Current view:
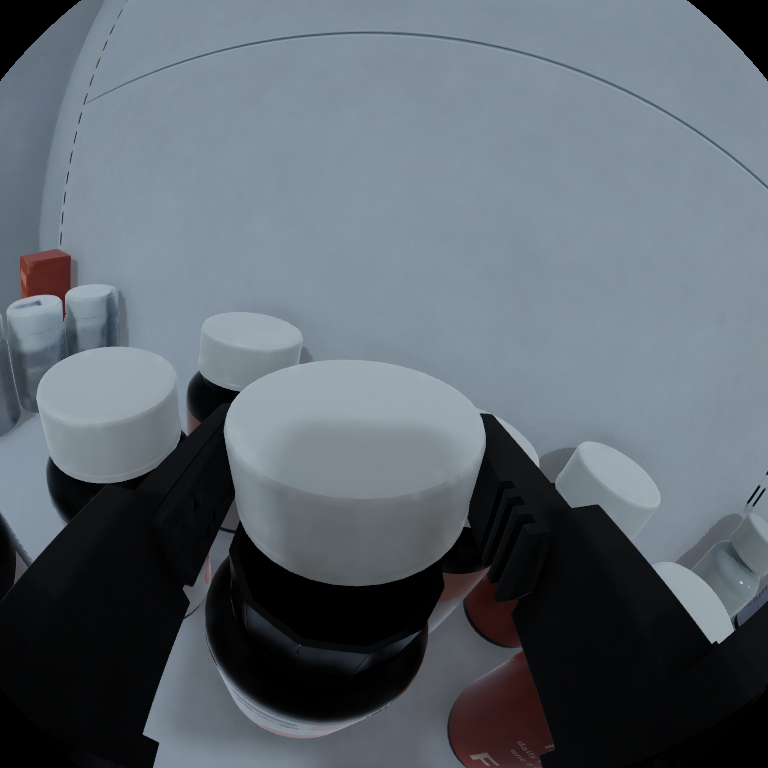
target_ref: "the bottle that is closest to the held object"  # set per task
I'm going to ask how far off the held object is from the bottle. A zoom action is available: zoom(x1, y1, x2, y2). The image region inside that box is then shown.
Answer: zoom(130, 360, 520, 750)
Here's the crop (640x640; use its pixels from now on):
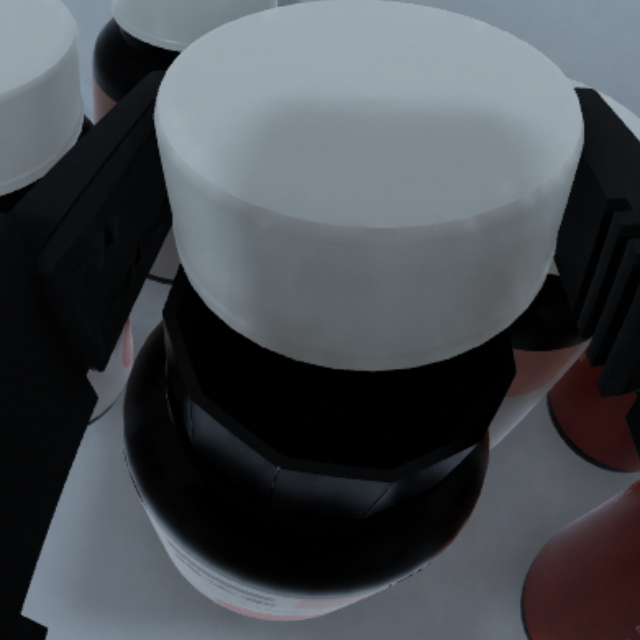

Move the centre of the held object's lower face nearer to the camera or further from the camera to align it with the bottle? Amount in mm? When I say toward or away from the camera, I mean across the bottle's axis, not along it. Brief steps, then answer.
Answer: Leading end at (365, 207), bottle at (347, 316)
Gap along the axis ≈ 6.0 mm
Pushed straight on, it lands at (355, 238)
Its miss has a component of 76.5 px further from the camera
Scale that way ≈ 5.93 px/mm
Offset = 76.5 / 5.93 = 12.9 mm
Answer: 12.9 mm nearer

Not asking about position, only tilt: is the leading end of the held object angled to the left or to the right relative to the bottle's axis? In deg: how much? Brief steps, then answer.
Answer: Leading end at (365, 207)
10 mm back along its center line: (368, 144)
If it were straight, that would be at (384, 146)
The difference has a component of 16.5 px to the left
At about 8.61 px/mm, that's 16.5 / 8.61 = 1.9 mm
Its back end leans asin(1.9 / 10) = 11° that way, so its leading end points to the right
Answer: 11° right

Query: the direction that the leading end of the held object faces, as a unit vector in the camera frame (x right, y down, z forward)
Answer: [-0.08, 0.90, 0.42]

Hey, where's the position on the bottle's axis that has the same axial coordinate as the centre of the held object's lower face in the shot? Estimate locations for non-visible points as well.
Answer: (357, 286)
